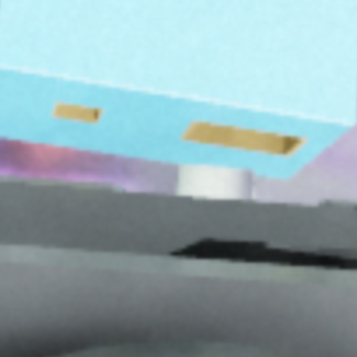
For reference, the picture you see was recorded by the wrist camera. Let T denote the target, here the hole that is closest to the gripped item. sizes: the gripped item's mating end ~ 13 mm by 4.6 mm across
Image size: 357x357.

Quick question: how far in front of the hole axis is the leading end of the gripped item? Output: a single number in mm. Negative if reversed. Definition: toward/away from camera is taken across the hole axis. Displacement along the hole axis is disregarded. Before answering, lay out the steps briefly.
Leading end at (216, 171), hole at (243, 139)
Gap along the axis ≈ 6.9 mm
Pushed straight in, it lands at (219, 133)
Its miss has a component of 4.4 px toward the viewer
Scale that way ≈ 1.88 px/mm
Offset = 4.4 / 1.88 = 2.3 mm
Answer: 2.3

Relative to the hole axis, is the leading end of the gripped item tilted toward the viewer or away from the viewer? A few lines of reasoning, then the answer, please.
If it were straight, the gripped item would be seen about 73° from end-on
It's seen about 68° from end-on
Its back end leans 73 - 68 = 5° toward the viewer, so its leading end points away from the viewer
Answer: away

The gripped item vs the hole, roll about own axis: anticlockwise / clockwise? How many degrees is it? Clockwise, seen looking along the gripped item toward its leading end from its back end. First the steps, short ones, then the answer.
Across its leading end, its midline runs from (178, 168) to (254, 175)
Matched to the hole, that would run from (179, 165) to (253, 177)
So it's rolled about 12° anticlockwise
Answer: anticlockwise, 12 degrees

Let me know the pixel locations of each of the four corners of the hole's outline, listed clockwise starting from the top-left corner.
(198, 122), (303, 138), (285, 155), (185, 139)

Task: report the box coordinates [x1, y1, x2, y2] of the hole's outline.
[185, 122, 303, 155]

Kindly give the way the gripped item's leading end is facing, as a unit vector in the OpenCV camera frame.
[0.07, -0.96, 0.27]

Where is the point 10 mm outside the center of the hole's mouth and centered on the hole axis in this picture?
(239, 195)

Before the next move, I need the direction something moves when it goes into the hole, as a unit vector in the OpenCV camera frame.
[0.08, -0.98, 0.18]

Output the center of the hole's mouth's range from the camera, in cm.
18.6 cm
